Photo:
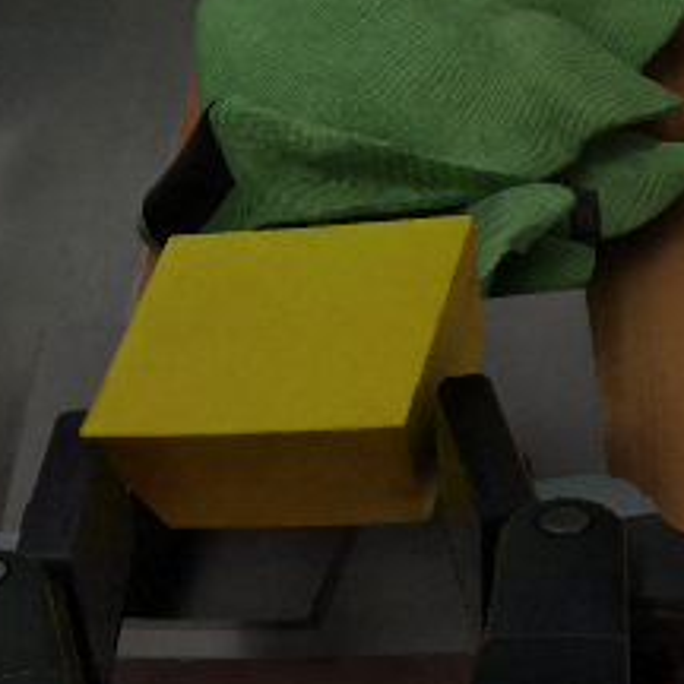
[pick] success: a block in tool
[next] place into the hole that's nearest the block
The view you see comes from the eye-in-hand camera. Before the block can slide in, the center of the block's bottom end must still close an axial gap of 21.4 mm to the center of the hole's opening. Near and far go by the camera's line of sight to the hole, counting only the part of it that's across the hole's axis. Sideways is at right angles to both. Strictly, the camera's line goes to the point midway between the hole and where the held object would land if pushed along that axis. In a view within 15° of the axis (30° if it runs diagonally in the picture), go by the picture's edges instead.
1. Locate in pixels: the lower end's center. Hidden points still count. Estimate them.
(327, 439)
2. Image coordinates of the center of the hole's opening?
(220, 539)
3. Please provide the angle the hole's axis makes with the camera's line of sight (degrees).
28°
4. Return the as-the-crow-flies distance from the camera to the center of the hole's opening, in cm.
19.7 cm
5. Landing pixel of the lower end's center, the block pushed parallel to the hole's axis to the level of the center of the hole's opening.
(351, 498)
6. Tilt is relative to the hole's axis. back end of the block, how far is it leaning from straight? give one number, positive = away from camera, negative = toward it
-9°
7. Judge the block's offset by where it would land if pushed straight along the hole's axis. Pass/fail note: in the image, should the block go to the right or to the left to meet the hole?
To the left
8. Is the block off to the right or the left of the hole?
It's off to the right.
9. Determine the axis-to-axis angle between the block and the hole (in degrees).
9°
